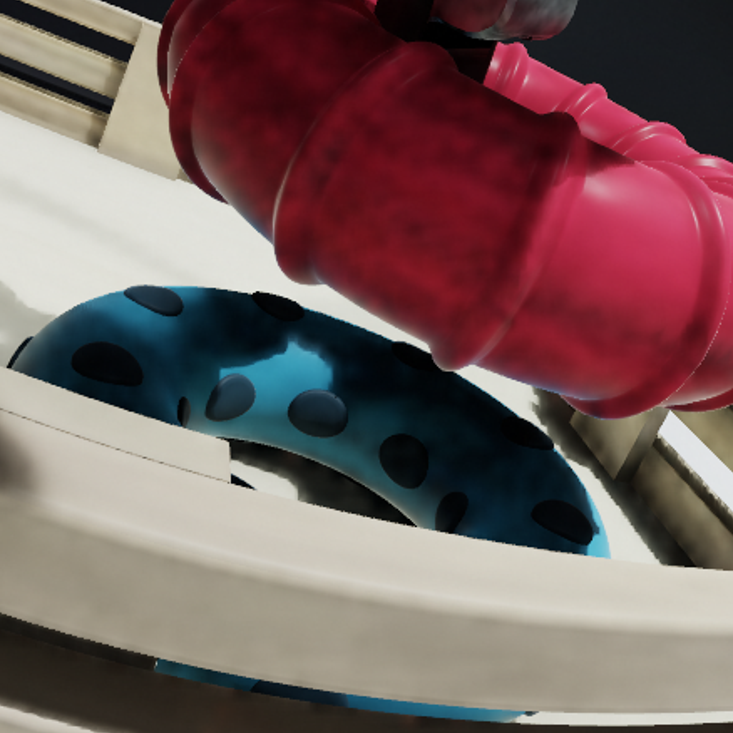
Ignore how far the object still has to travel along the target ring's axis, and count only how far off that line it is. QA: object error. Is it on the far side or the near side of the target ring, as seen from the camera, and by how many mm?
Far side, 3.6 mm

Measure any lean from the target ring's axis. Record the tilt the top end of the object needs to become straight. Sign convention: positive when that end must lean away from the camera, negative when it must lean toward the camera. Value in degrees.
5°

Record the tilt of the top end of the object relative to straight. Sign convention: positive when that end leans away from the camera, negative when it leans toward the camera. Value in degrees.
-5°

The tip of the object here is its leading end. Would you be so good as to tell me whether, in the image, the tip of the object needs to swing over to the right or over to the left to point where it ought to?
It needs to swing 4° over to the right.

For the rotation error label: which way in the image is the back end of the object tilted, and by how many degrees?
Right, 4°

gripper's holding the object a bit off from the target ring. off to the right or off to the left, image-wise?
to the right
